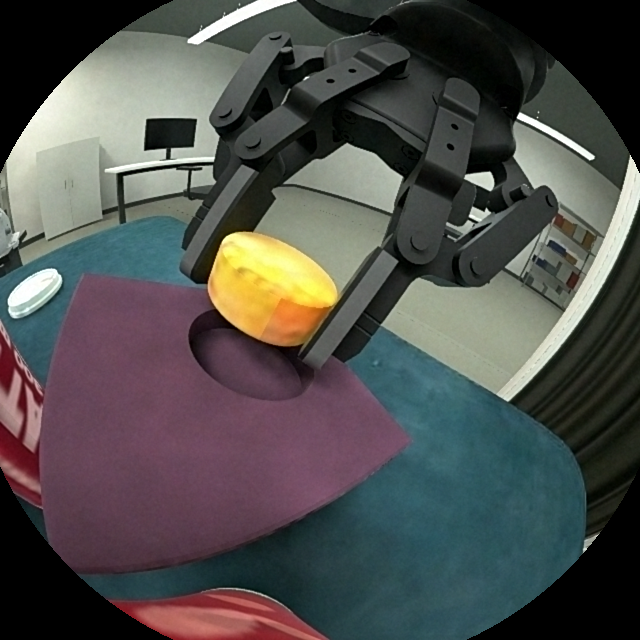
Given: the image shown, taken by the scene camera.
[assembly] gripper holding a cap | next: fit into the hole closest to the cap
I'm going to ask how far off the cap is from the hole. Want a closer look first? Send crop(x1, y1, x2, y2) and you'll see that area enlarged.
crop(140, 220, 360, 440)
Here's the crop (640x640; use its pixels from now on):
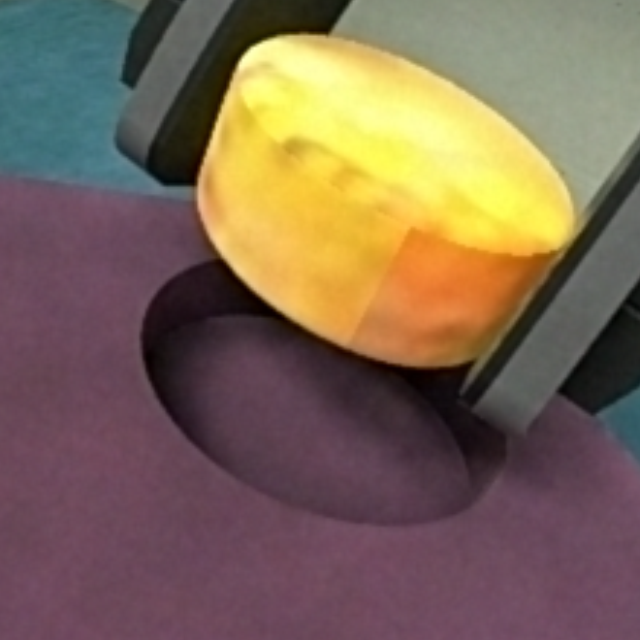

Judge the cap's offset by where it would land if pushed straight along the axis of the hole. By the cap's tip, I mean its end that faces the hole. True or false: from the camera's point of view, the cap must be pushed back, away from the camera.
False

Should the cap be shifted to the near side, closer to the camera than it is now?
Yes

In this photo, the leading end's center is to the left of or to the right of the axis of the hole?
Left

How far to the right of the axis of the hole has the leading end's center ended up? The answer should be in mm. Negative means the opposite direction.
-3.1

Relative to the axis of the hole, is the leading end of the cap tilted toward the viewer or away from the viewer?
Away

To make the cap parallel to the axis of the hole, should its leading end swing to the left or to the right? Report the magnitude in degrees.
3° right

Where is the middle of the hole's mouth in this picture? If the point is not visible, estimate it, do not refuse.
(333, 368)

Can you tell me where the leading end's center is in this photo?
(360, 243)

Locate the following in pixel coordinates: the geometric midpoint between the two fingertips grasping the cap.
(352, 233)

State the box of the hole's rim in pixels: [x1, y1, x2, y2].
[140, 256, 507, 526]

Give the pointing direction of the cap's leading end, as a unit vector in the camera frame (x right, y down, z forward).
[-0.51, 0.71, 0.49]

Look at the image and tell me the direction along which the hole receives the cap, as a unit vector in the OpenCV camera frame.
[-0.47, 0.80, 0.38]

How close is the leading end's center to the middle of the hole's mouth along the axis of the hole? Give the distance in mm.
12.4 mm

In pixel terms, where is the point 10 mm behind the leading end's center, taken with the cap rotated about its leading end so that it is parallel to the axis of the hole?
(396, 166)

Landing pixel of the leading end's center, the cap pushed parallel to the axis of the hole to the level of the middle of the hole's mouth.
(322, 329)
